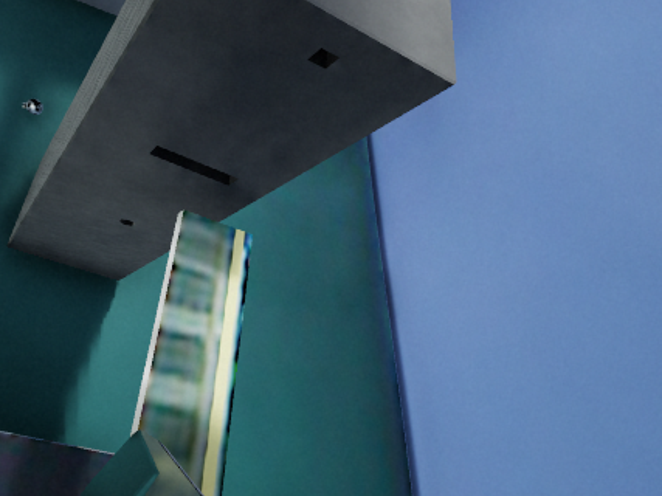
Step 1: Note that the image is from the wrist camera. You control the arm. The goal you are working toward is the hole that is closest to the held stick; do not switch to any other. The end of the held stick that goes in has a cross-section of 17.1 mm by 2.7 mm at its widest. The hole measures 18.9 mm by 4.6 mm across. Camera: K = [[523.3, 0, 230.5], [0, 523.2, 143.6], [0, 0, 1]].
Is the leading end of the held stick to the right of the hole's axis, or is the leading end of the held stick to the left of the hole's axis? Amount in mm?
7.0 mm right

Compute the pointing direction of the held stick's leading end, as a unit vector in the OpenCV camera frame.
[0.13, -0.82, 0.56]

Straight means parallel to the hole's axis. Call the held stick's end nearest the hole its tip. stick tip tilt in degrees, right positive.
-2

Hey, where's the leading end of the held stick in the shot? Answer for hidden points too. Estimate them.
[216, 223]

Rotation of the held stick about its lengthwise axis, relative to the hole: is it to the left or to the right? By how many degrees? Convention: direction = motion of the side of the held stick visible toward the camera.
1° right

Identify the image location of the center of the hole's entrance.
[194, 166]

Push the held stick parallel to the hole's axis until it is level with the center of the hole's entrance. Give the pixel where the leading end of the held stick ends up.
[222, 189]

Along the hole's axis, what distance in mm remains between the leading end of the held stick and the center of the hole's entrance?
8.3 mm

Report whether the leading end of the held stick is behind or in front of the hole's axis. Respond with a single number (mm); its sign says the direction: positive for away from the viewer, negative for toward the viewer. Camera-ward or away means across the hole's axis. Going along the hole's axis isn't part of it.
8.2

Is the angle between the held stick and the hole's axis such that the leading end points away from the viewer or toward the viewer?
Away

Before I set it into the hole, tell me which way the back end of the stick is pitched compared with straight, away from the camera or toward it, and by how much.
Toward the camera by 3°

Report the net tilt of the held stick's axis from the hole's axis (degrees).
4
